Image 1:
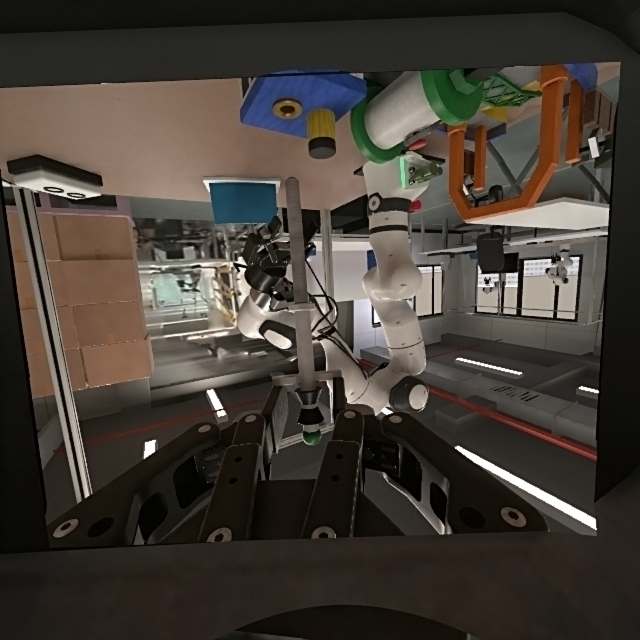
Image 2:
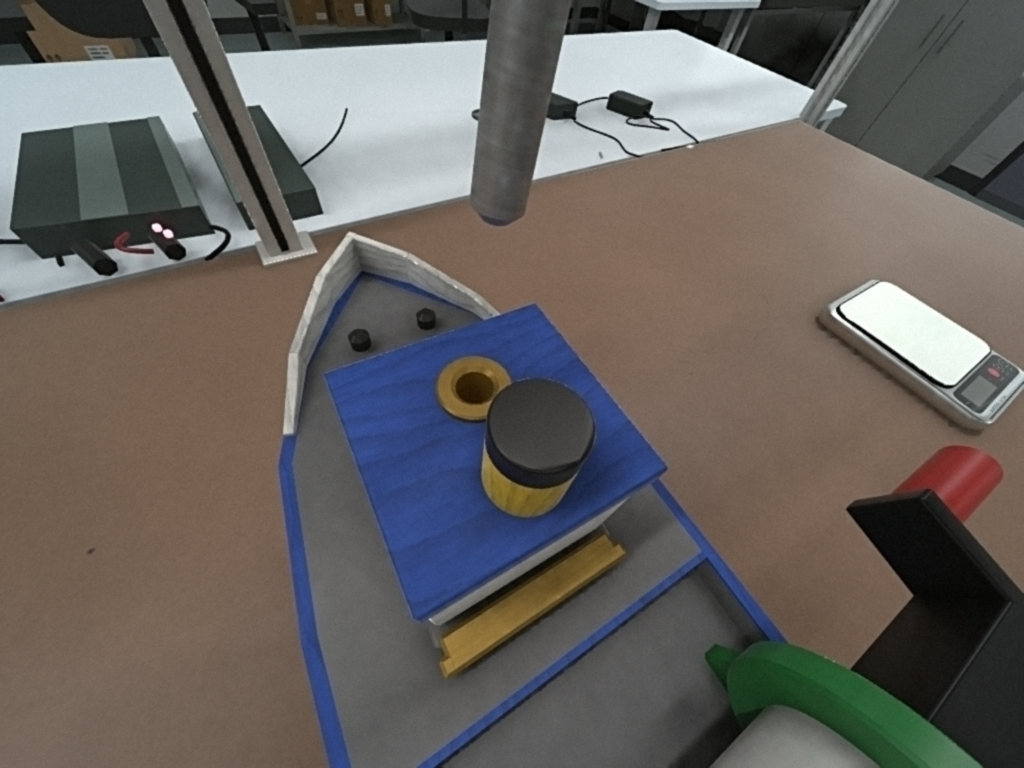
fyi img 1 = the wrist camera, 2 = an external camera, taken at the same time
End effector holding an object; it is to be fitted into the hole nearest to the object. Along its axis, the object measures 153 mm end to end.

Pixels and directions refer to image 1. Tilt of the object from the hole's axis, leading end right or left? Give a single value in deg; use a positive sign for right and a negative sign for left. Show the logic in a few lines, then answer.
Leading end at (291, 178)
50 mm back along its center line: (298, 265)
If it were straight, that would be at (297, 267)
The difference has a component of 1.1 px right
At about 1.71 px/mm, that's 1.1 / 1.71 = 0.6 mm
Its rear end leans asin(0.6 / 50) = 1° that way, so its leading end points left
Answer: -1

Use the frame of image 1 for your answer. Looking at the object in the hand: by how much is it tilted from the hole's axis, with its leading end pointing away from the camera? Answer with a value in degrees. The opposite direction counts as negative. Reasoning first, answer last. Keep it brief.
If it were straight, the object would be seen about 72° from end-on
It's seen about 63° from end-on
Its rear end leans 72 - 63 = 9° towards the camera, so its leading end points away from the camera
Answer: +9

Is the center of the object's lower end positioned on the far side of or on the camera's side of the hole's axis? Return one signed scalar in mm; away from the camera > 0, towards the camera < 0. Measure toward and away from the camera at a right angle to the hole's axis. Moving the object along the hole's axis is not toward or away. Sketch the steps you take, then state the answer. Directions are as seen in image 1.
Image 1: leading end at (291, 178), hole at (287, 111)
Image 2: leading end at (495, 218), hole at (474, 384)
Let g be the gap along the axis, d the offset away from image 1's camera, and s the offset to the right in image 1
s ≈ -0.3 mm
In image 1 it looks 31.0 mm out along the axis: 0.88 g + 0.47 d = 31.0
In image 2 it looks 24.2 mm out along the axis: 0.57 g - 0.68 d - 0.47 s = 24.2
Solving: g = 37.4 mm, d = -4.0 mm
Answer: -4.0

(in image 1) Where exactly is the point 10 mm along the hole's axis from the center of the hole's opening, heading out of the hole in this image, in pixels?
(289, 130)

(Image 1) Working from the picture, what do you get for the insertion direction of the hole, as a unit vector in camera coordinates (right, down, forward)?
[-0.05, -0.99, -0.15]

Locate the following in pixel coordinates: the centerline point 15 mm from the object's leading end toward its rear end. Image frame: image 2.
(516, 93)

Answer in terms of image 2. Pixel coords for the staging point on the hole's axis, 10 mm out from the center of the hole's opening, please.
(476, 356)

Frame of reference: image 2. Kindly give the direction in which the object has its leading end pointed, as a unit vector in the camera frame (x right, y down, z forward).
[-0.19, 0.65, 0.73]

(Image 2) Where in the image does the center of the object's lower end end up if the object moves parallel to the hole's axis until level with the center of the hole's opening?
(484, 372)

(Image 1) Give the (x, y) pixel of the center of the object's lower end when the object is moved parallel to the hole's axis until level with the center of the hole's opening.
(286, 106)
